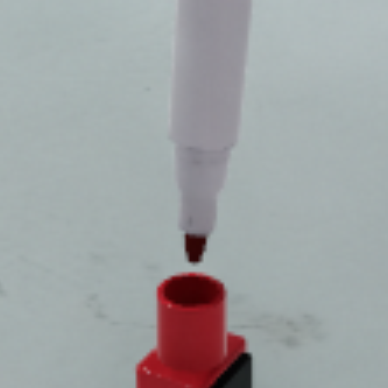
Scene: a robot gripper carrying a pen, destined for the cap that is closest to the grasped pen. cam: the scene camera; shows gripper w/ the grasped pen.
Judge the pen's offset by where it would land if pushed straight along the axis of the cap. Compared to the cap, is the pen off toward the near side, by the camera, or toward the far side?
Toward the far side, 2.9 mm.
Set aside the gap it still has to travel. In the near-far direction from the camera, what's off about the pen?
It's too far from the camera.
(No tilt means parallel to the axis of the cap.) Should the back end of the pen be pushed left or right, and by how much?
Left, 4.5°
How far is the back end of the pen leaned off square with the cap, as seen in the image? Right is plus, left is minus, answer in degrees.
4.5°
